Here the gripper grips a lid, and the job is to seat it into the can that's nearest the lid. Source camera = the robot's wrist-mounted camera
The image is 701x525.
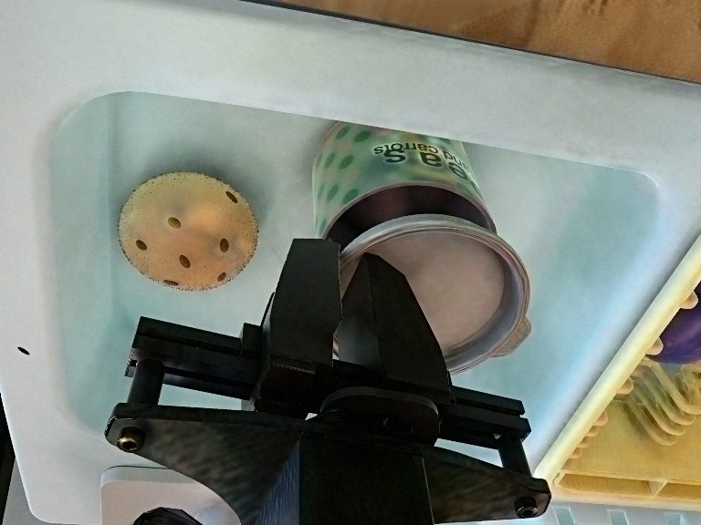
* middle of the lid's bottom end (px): [418, 290]
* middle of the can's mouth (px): [407, 258]
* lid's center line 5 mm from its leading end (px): [421, 301]
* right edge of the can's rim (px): [493, 240]
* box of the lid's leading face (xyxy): [326, 213, 512, 355]
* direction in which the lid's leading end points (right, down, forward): [-0.06, -0.62, 0.78]
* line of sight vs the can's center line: 40 degrees
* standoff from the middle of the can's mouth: 22.4 mm
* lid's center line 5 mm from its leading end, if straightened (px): [421, 301]
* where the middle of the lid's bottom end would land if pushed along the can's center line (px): [408, 246]
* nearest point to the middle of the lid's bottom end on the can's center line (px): [417, 303]
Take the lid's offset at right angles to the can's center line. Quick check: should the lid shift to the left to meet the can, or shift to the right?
It should shift to the left.
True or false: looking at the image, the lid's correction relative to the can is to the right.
False
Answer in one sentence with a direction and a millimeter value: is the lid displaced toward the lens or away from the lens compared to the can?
It is displaced 5.3 mm toward the lens.
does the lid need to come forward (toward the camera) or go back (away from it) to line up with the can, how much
back, 5.3 mm
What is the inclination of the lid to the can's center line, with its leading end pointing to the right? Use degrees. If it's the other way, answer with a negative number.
0
